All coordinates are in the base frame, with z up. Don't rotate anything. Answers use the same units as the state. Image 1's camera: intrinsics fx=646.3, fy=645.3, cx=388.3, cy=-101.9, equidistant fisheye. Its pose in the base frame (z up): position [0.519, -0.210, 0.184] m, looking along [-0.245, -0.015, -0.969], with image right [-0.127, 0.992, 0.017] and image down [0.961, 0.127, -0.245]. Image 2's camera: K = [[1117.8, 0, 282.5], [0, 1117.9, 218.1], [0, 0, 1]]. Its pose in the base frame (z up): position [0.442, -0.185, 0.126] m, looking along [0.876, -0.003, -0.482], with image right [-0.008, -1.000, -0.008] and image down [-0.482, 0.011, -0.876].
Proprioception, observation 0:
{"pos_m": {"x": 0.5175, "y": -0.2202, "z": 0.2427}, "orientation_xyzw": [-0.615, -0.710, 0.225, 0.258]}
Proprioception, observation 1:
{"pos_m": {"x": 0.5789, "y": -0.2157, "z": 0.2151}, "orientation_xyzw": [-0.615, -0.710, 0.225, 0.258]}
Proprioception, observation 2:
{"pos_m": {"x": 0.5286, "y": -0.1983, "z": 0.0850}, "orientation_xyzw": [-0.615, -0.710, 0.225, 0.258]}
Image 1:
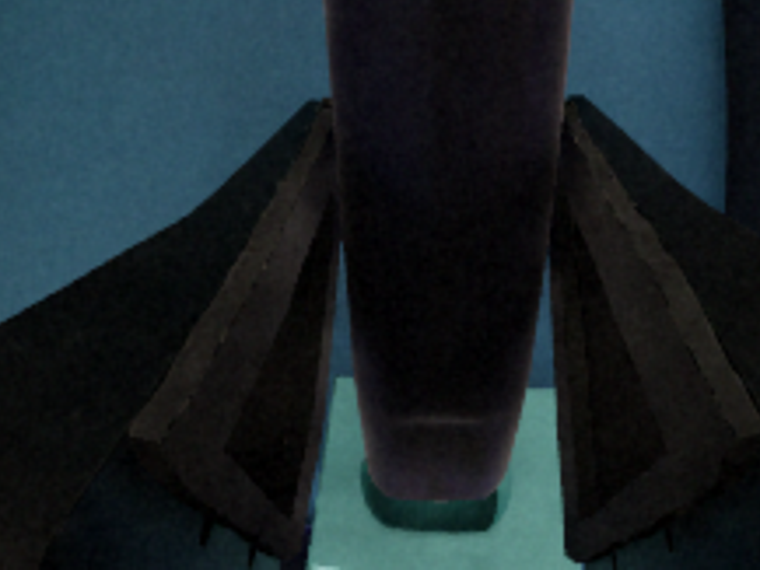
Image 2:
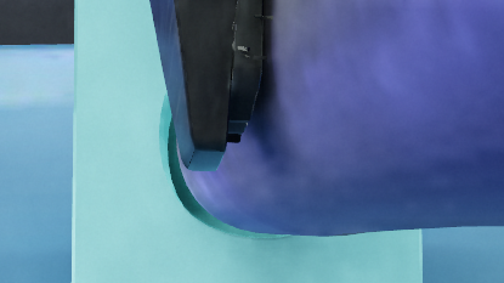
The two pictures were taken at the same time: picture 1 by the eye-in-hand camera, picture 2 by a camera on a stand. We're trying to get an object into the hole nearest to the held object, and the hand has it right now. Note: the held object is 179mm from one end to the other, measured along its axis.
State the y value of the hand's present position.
-0.1983 m

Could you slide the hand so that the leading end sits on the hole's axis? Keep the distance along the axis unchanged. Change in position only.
{"x": 0.0013, "y": 0.0019, "z": 0.0020}
